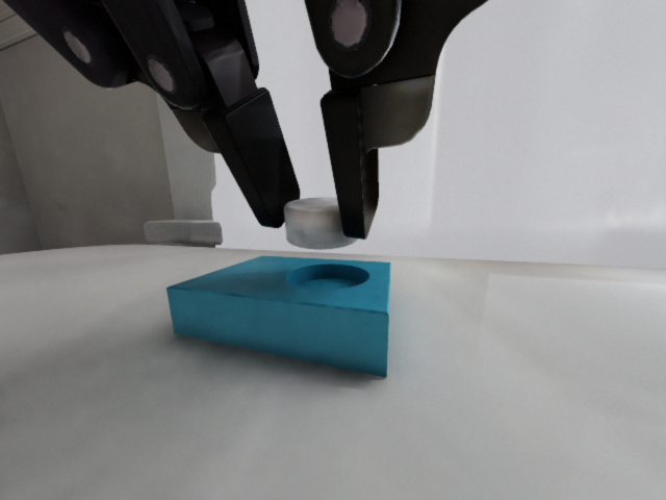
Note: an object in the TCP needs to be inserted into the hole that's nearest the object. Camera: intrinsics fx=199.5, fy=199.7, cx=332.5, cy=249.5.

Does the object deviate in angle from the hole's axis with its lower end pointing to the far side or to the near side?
far side
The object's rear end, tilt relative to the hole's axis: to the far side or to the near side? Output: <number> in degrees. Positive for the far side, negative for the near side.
-14
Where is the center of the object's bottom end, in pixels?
(322, 235)
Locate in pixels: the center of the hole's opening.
(328, 274)
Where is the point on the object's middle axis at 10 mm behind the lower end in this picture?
(322, 209)
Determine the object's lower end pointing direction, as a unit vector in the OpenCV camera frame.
[0.01, 0.91, 0.41]
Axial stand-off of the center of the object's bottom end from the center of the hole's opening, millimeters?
16 mm
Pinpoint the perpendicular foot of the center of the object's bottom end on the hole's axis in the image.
(327, 234)
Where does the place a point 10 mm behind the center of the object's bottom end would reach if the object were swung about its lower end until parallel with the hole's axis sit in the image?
(322, 208)
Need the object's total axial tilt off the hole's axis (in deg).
14°
